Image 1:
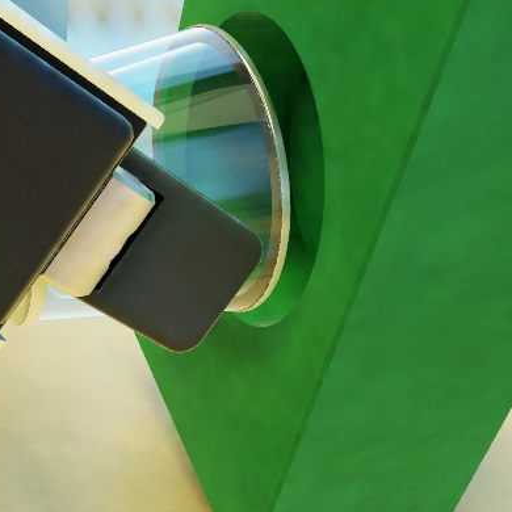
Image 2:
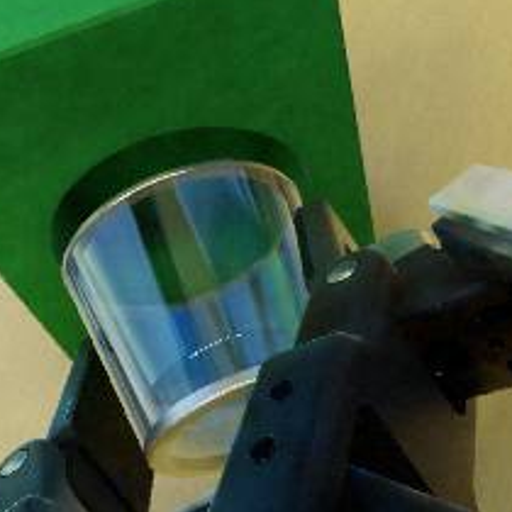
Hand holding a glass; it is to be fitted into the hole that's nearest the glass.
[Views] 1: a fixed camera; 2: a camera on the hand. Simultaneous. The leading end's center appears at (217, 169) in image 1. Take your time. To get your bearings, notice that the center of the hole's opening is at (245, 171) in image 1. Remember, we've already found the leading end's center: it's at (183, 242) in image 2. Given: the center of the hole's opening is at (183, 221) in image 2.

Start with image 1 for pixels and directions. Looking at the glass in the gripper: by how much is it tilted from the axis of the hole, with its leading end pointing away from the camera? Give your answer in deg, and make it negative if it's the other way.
1
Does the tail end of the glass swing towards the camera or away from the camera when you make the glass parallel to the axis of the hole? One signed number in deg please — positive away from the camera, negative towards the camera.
1
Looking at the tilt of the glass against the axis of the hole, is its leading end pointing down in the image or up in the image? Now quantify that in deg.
6° up
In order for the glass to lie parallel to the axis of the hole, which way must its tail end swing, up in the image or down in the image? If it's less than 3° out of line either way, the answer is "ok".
Up
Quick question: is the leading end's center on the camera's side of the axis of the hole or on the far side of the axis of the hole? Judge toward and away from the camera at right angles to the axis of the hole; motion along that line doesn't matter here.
Far side
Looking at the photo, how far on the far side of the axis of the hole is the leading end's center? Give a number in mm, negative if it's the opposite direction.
1.0
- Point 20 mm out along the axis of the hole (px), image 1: (136, 178)
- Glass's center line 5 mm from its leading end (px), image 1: (191, 174)
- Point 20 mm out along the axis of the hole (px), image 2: (206, 304)
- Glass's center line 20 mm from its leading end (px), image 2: (216, 328)
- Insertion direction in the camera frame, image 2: [-0.20, -0.75, 0.64]
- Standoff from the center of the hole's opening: 4.7 mm
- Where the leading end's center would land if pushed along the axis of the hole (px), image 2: (178, 224)
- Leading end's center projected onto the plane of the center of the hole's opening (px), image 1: (243, 168)
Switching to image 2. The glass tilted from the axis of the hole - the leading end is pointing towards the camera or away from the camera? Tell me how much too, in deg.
3° towards
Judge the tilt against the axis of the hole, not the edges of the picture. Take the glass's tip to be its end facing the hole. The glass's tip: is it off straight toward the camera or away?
Toward, by 3°.
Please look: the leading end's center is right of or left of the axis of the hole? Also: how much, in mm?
1.1 mm left
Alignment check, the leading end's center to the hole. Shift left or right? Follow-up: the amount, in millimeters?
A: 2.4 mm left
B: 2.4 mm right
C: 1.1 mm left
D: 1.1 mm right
D
